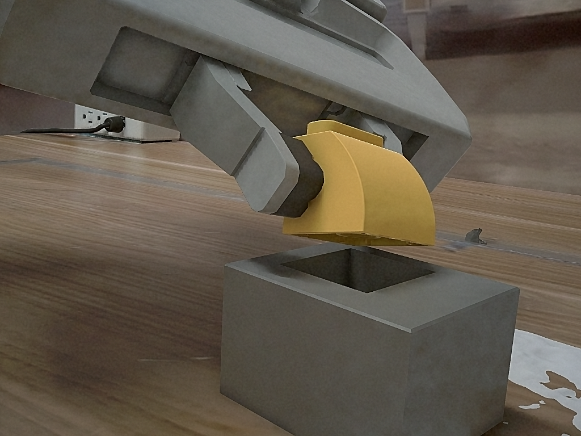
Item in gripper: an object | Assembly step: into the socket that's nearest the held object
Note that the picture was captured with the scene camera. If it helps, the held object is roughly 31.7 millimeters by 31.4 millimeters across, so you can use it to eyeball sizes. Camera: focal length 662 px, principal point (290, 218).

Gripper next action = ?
Tilt the object's top 18.8 degrees towards the camera, pivoting on its lower end. Twist it 4.1 degrees counterclockwise, as seen from its top. Shift the object 0.6 mm right and 1.6 mm away from the camera. Then guide it straight in.
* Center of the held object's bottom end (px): (358, 239)
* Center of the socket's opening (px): (357, 268)
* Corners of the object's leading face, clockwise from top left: (281, 233), (362, 232), (435, 246), (354, 246)
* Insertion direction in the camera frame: [-0.06, 0.98, 0.21]
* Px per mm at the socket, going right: 3.4
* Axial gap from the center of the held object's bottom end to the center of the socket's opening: 8.9 mm
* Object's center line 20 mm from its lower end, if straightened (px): (363, 171)
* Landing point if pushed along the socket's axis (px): (355, 269)
